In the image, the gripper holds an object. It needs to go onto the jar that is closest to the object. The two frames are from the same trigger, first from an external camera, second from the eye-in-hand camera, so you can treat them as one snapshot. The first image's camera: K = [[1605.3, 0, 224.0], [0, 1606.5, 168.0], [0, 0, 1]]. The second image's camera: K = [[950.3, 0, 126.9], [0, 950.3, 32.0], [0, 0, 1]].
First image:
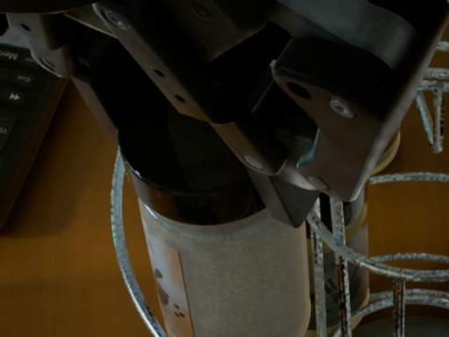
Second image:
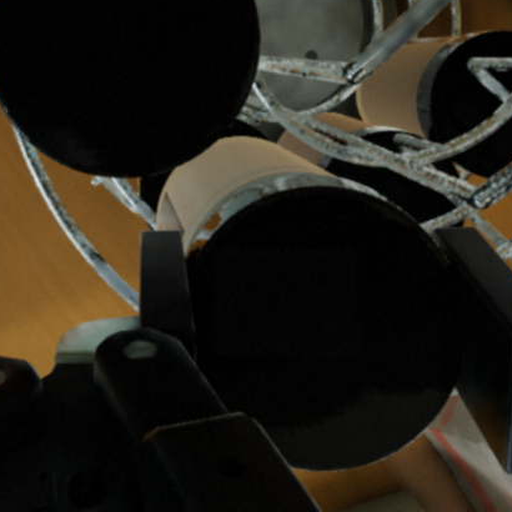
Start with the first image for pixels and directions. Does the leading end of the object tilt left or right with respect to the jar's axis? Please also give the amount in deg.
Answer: right, 3°
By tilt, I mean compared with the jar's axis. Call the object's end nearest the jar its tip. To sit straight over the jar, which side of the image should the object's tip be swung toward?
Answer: Left
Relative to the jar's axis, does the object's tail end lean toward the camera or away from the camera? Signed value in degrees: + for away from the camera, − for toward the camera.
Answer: 2
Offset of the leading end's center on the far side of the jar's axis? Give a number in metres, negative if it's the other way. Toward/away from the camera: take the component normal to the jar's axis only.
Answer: -0.0005
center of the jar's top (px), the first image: (217, 169)
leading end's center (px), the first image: (214, 151)
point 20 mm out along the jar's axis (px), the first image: (210, 121)
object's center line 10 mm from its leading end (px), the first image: (208, 126)
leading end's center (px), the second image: (309, 306)
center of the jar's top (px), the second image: (297, 291)
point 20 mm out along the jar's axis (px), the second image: (323, 325)
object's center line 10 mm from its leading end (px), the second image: (319, 325)
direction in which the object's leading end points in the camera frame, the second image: [0.04, 0.00, 1.00]
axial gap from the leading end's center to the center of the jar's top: 0.0083 m
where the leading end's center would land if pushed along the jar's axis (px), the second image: (299, 293)
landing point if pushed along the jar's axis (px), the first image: (217, 170)
